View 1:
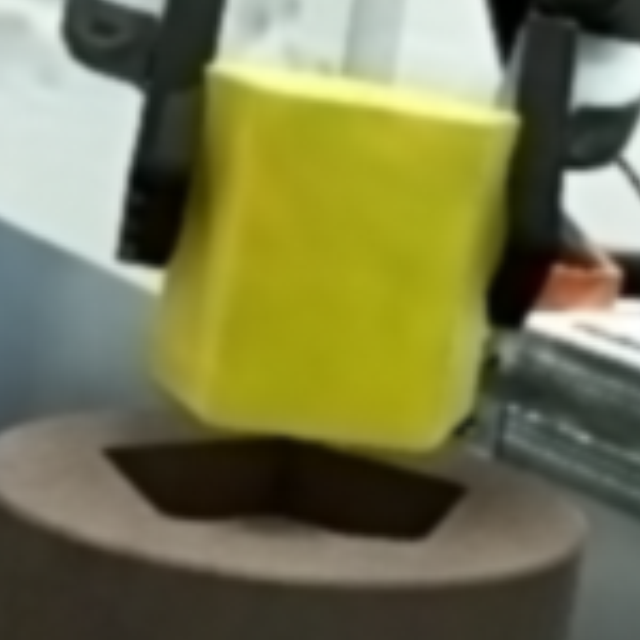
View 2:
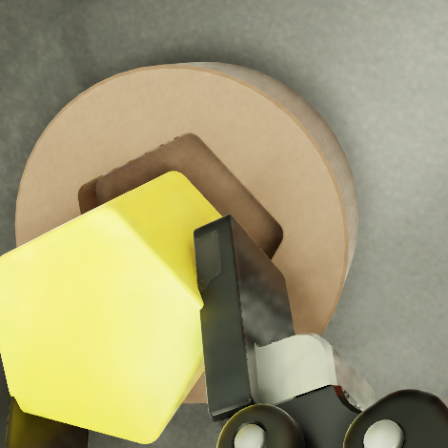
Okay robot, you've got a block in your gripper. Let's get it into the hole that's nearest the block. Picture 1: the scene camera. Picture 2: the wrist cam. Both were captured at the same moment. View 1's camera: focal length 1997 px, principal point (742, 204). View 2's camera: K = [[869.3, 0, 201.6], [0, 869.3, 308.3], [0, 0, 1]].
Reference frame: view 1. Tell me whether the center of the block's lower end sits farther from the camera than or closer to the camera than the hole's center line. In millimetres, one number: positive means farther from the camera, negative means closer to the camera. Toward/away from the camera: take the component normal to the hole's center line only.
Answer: +3.6
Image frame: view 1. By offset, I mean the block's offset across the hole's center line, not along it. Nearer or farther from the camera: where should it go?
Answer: nearer
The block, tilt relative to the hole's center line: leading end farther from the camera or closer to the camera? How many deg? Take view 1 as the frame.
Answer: 0°
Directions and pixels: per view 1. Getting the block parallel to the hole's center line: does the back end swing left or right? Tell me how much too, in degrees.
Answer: 1° left
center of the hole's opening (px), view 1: (290, 483)
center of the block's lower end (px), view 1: (314, 406)
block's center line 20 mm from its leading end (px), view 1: (341, 248)
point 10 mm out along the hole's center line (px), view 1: (302, 404)
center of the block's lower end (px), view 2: (162, 271)
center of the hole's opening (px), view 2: (173, 243)
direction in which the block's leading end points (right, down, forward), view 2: [0.25, -0.29, 0.92]
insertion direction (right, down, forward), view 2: [0.24, -0.28, 0.93]
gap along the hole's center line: 9.1 mm
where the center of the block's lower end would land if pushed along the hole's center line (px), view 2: (174, 261)
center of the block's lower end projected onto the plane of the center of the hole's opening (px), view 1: (303, 477)
